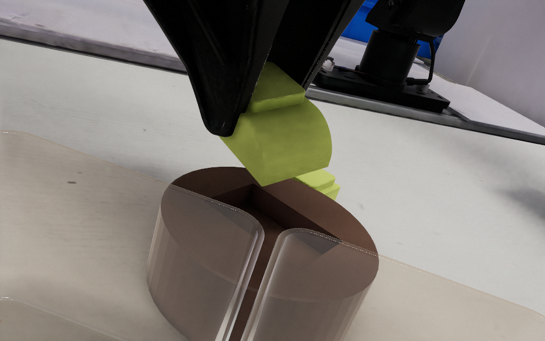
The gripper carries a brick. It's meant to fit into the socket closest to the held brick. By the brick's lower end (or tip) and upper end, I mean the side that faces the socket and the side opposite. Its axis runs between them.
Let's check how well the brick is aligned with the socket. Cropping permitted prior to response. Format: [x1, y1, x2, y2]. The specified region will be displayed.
[90, 11, 420, 341]
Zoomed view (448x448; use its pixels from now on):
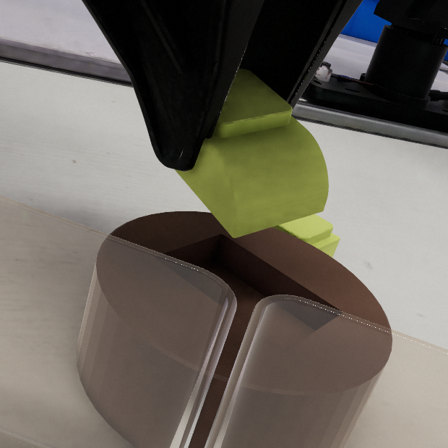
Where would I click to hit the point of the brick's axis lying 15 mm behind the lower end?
(243, 134)
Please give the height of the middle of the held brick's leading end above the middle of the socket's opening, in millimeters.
24.8
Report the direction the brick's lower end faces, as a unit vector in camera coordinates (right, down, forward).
[-0.17, 0.77, 0.62]
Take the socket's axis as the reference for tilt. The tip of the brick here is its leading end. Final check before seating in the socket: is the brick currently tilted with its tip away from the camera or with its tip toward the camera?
It is tilted with its tip 13.9° away from the camera.
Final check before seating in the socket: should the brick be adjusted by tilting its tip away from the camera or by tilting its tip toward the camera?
It should be adjusted by tilting its tip 13.9° toward the camera.
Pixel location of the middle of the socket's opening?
(249, 284)
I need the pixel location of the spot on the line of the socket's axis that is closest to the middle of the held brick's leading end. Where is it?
(274, 212)
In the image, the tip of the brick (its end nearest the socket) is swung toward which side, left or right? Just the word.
right
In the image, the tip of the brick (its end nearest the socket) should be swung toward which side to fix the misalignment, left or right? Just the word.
left
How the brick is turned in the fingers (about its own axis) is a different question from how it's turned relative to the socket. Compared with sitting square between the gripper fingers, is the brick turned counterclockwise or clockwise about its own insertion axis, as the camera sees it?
Clockwise
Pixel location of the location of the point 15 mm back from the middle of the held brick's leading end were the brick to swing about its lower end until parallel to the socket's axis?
(249, 130)
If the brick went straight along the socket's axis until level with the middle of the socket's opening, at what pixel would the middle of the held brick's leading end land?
(213, 246)
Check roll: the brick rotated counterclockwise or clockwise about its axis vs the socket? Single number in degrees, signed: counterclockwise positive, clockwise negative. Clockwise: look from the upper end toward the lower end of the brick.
-16.1
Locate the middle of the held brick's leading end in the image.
(235, 176)
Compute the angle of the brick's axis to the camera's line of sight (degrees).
55.0
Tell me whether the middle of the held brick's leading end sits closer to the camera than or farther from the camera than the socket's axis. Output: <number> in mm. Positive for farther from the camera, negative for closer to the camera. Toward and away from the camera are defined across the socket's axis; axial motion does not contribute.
16.0
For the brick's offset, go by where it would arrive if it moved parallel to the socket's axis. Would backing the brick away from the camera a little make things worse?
Yes
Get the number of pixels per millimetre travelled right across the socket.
3.4
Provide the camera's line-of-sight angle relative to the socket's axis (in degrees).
59.9
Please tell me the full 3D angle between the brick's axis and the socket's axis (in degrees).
14.6
